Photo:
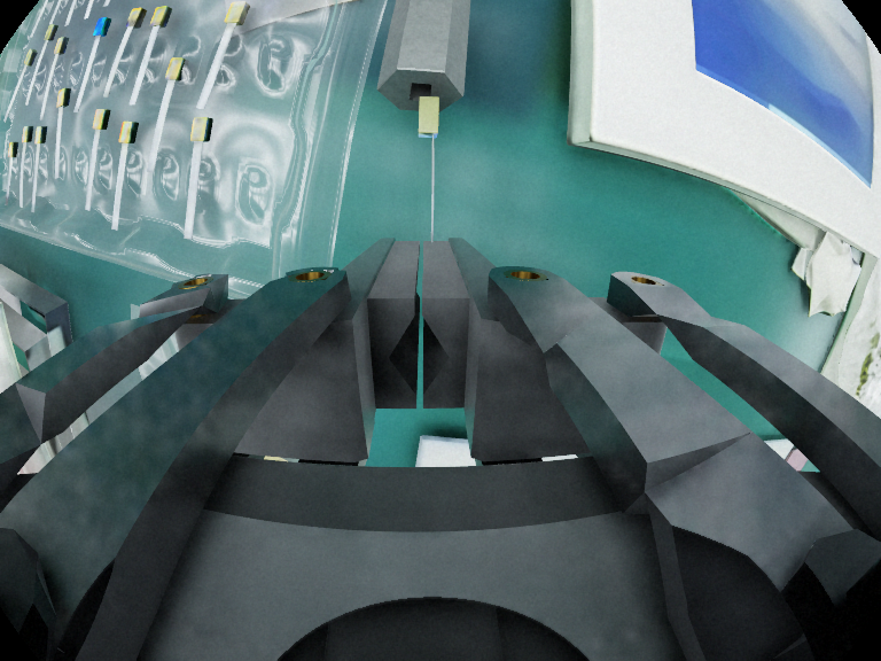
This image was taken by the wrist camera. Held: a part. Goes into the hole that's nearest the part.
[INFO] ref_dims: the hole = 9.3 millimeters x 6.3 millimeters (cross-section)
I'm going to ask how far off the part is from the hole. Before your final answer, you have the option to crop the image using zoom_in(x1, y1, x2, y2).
zoom_in(350, 40, 510, 200)
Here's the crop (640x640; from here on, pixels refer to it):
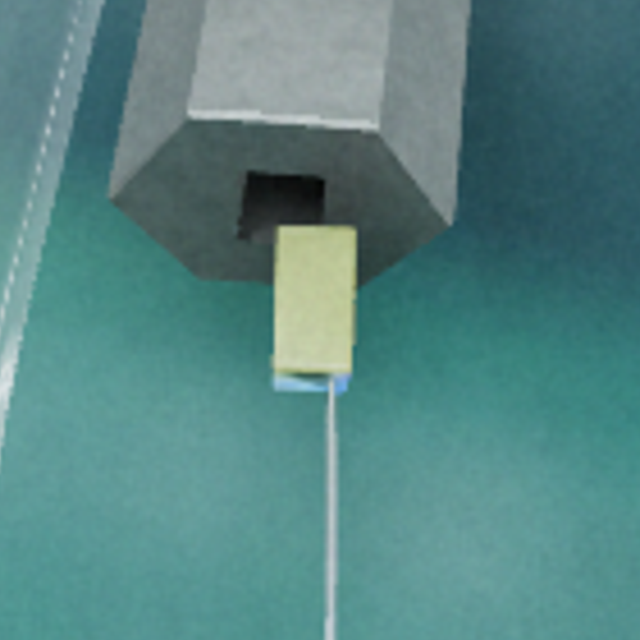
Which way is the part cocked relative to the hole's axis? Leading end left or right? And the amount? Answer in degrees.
5° left
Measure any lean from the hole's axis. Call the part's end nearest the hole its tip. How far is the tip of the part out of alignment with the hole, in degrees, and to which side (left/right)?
5 degrees, left
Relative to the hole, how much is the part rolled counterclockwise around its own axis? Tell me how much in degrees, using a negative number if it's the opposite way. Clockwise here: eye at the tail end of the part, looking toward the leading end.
-1
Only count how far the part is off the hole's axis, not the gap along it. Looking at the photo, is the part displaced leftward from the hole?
No
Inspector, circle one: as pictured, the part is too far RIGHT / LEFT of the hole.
Right
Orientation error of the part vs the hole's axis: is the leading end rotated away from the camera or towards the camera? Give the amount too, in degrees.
19° towards
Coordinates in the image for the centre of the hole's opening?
(279, 209)
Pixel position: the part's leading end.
(315, 237)
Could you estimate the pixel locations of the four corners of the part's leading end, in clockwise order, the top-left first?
(277, 221), (356, 223), (349, 253), (277, 251)
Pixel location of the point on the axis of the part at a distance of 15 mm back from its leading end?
(309, 429)
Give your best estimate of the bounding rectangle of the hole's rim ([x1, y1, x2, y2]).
[235, 170, 325, 247]
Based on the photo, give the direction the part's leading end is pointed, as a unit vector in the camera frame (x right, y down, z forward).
[0.03, -0.93, -0.36]
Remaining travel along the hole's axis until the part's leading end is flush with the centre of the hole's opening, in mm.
1.3 mm
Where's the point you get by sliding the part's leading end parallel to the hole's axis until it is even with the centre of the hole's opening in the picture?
(316, 224)
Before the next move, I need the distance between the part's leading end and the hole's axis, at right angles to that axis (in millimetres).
3.2
